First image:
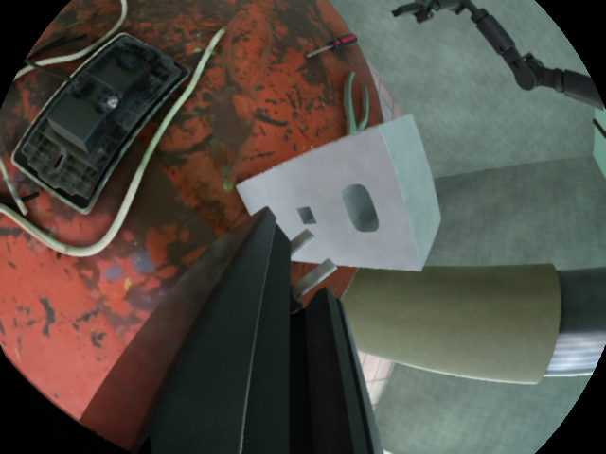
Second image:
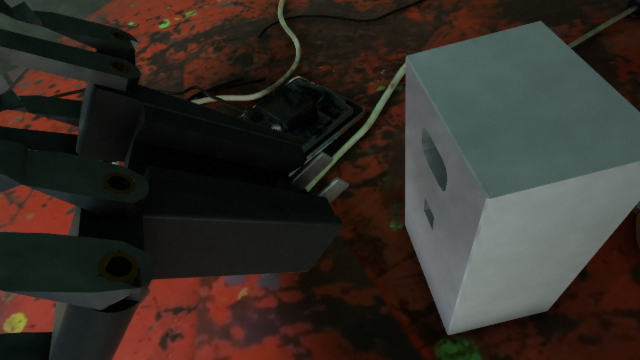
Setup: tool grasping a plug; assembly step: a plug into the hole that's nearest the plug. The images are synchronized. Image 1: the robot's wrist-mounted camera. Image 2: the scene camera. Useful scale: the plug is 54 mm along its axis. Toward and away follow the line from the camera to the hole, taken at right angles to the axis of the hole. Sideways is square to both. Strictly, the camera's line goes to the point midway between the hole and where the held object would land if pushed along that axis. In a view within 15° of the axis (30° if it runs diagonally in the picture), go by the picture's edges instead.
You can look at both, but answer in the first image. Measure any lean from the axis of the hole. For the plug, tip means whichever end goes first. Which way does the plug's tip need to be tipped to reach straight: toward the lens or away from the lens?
Away from the lens, by 32°.
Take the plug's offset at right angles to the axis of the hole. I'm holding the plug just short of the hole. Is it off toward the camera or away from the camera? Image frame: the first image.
It's off toward the camera.
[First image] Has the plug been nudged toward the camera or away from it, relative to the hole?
Toward it
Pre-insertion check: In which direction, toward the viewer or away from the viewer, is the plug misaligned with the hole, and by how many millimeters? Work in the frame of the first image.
Toward the viewer, 5.9 mm
